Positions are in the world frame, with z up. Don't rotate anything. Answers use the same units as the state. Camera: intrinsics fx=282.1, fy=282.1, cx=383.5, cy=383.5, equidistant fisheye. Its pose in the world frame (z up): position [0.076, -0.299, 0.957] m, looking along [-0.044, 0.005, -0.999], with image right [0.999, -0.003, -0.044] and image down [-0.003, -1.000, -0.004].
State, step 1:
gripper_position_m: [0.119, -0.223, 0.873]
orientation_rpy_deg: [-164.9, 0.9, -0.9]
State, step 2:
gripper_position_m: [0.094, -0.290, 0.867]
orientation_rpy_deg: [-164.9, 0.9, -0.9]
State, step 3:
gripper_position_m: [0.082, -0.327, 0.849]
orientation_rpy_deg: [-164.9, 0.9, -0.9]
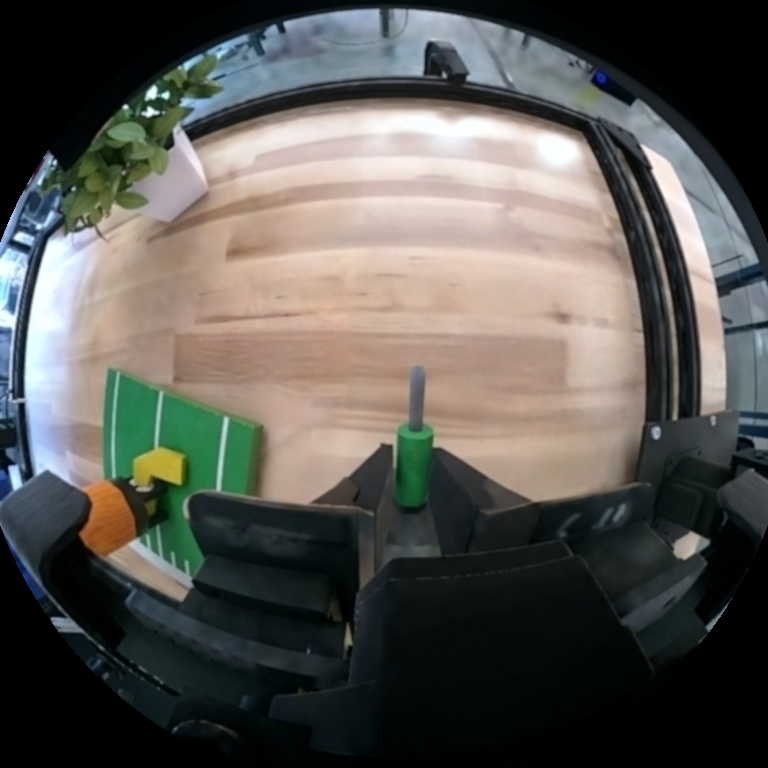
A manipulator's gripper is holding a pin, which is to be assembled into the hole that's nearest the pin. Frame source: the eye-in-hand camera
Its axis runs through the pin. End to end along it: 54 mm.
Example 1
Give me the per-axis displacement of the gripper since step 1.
[-0.037, -0.104, -0.024]
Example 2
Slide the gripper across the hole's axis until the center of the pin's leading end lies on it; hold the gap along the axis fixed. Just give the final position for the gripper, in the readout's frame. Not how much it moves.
[0.082, -0.326, 0.846]
